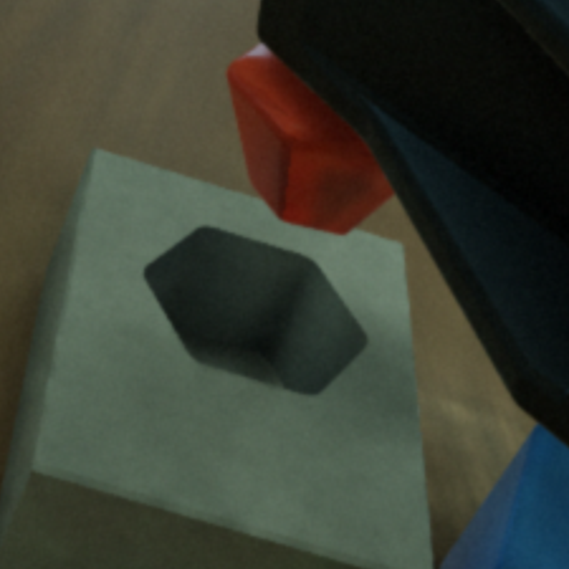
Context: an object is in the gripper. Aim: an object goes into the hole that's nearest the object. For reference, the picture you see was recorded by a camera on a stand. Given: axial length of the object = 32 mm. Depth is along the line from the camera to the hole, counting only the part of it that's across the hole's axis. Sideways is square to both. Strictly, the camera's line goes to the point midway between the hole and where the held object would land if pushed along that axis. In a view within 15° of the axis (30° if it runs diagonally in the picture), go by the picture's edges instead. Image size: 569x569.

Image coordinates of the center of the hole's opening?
(256, 306)
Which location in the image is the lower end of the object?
(310, 198)
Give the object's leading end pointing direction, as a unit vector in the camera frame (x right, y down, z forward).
[-0.21, 0.80, 0.56]
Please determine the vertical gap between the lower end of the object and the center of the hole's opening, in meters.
0.0205 m
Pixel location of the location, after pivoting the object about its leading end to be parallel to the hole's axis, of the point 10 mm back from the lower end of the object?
(341, 134)
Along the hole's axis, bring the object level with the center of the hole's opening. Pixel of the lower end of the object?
(251, 317)
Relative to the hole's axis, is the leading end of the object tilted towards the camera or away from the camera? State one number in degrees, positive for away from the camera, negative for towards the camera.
-1
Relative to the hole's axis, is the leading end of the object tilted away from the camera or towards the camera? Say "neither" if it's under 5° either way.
neither
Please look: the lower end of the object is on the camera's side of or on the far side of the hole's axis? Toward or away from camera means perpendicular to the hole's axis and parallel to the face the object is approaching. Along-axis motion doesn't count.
Camera's side
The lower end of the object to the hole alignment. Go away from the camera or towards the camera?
Away
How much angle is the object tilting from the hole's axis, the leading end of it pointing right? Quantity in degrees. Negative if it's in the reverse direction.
5
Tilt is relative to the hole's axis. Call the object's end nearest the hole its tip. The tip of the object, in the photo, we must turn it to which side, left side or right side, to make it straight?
left
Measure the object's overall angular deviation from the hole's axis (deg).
5°
